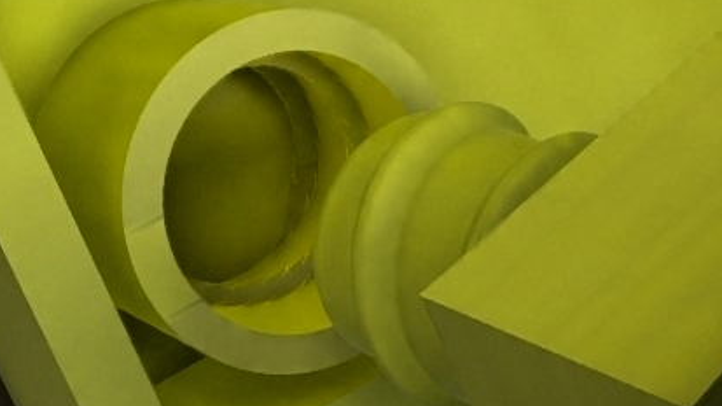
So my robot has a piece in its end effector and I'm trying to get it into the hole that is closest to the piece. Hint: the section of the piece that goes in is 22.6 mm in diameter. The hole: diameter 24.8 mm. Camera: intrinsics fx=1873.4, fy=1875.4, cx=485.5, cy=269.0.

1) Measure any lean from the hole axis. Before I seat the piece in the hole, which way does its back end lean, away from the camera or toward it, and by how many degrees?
Away from the camera, by 13 degrees.

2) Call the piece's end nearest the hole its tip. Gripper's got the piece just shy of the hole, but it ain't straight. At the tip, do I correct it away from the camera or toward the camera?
Away

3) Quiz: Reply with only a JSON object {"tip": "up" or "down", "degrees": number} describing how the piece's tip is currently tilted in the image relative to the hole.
{"tip": "up", "degrees": 3}

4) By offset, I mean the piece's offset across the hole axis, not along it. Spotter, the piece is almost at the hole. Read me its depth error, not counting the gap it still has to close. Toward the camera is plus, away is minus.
-2.8 mm

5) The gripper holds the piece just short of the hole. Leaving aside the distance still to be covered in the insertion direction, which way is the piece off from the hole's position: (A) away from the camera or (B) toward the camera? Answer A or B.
A
